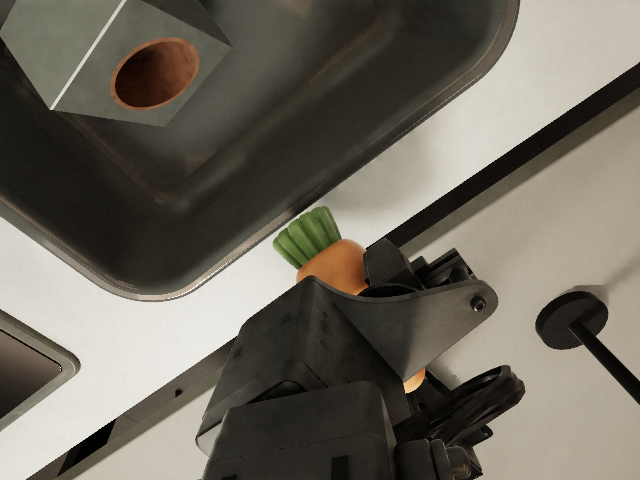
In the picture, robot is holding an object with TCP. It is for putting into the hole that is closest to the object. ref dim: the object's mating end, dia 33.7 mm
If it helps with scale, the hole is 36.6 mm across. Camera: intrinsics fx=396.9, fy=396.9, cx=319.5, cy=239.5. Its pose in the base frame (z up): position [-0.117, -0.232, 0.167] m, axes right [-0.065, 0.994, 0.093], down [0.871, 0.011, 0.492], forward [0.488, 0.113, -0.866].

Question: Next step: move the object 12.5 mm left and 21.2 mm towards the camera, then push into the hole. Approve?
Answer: Yes. It's already straight, so go ahead.
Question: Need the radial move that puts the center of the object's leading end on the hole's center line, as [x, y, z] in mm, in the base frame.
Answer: [-5.6, -12.7, 20.3]
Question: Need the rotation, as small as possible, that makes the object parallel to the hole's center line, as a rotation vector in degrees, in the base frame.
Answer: [0, 0, 0]
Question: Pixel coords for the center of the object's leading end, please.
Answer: (294, 219)
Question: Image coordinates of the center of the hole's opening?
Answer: (157, 76)
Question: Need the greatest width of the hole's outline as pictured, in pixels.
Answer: 86 px
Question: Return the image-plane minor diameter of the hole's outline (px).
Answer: 57 px
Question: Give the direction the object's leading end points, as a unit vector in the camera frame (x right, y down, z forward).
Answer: [-0.58, -0.81, 0.10]
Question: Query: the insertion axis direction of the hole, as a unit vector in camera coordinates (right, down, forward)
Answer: [-0.59, -0.80, 0.10]
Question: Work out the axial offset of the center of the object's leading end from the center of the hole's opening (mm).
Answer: 81.0 mm
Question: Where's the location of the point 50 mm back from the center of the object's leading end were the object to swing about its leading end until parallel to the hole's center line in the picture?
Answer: (359, 308)
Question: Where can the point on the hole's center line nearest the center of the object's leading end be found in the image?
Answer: (266, 228)
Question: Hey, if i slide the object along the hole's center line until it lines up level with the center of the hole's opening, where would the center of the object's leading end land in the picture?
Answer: (197, 85)
